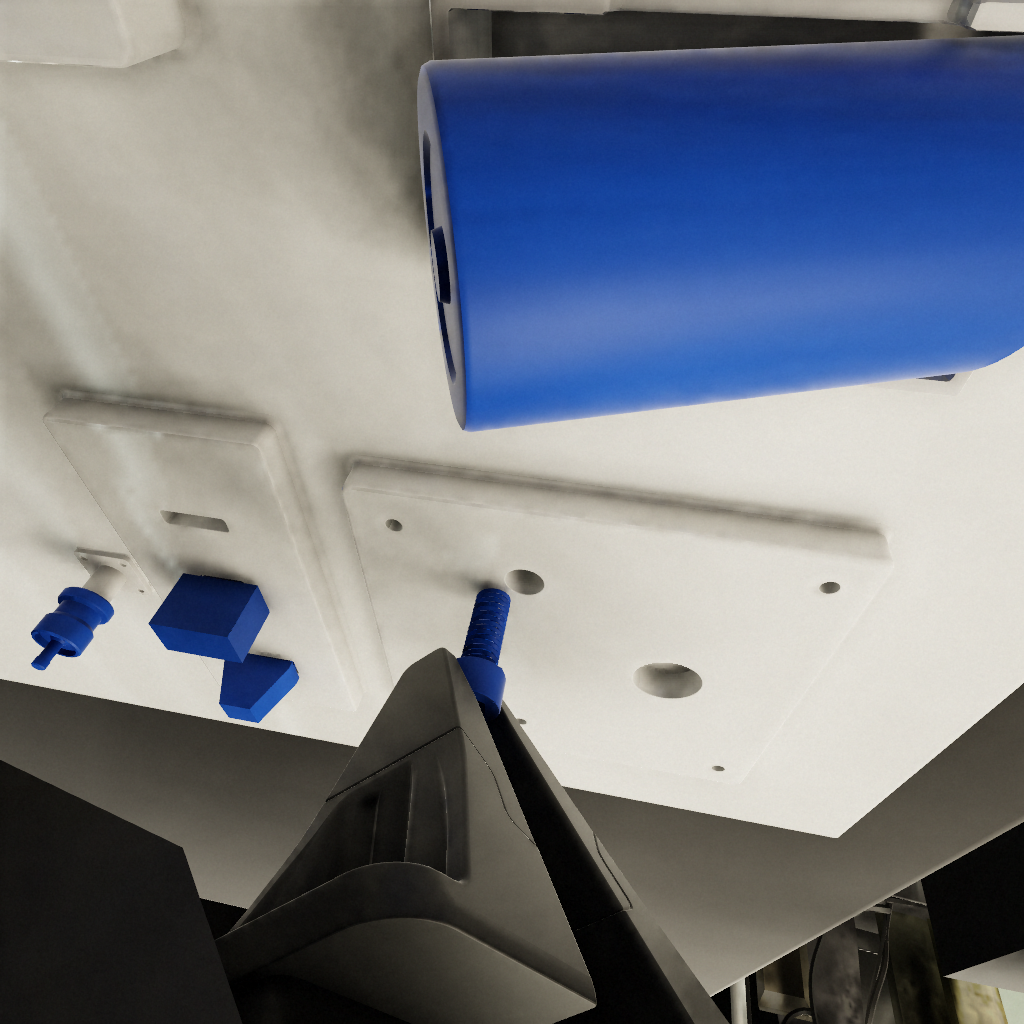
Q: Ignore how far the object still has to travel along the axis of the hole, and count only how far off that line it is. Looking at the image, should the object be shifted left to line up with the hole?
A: No
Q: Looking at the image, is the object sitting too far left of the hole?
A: Yes
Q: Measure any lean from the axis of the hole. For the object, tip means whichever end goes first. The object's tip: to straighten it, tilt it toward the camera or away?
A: Toward, by 4°.
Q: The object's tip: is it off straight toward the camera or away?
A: Away, by 4°.
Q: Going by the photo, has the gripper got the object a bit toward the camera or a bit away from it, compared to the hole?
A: A bit away from the camera, 7 mm.
